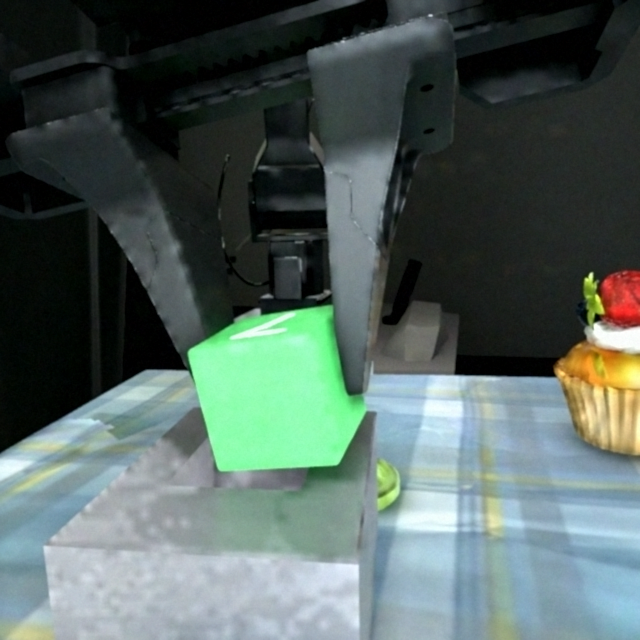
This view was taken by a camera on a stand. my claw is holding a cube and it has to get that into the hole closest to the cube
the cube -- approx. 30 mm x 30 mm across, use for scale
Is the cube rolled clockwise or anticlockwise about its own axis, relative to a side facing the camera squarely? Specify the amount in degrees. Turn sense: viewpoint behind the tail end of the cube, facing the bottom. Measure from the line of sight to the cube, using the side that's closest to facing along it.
24 degrees clockwise
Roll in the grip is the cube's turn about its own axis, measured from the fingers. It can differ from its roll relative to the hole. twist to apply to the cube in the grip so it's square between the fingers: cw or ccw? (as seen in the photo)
ccw
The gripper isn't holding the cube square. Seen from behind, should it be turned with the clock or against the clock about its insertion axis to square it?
It should be turned against the clock.
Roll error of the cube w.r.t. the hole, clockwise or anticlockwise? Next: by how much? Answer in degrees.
9 degrees clockwise
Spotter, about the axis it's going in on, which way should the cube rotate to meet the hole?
Counterclockwise
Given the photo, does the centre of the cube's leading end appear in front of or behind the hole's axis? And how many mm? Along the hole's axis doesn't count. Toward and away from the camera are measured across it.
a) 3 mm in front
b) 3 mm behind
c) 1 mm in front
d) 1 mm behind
a
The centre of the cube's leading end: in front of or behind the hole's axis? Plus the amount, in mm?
3 mm in front
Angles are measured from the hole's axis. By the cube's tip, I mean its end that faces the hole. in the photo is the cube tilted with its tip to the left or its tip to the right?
right
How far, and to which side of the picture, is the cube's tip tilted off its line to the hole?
10° to the right
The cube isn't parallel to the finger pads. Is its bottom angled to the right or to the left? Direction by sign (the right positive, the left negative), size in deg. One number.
0
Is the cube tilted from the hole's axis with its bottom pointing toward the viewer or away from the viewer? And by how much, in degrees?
0 degrees
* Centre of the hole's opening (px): (249, 459)
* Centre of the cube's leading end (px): (297, 440)
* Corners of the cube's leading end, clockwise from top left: (265, 420), (367, 411), (339, 466), (217, 473)
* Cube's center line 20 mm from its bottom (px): (279, 364)
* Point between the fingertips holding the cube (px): (297, 404)
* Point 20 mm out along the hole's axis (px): (246, 383)
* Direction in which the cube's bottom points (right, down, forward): [0.20, 0.96, 0.19]
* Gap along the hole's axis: 6 mm
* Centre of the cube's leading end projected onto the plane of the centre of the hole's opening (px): (298, 461)
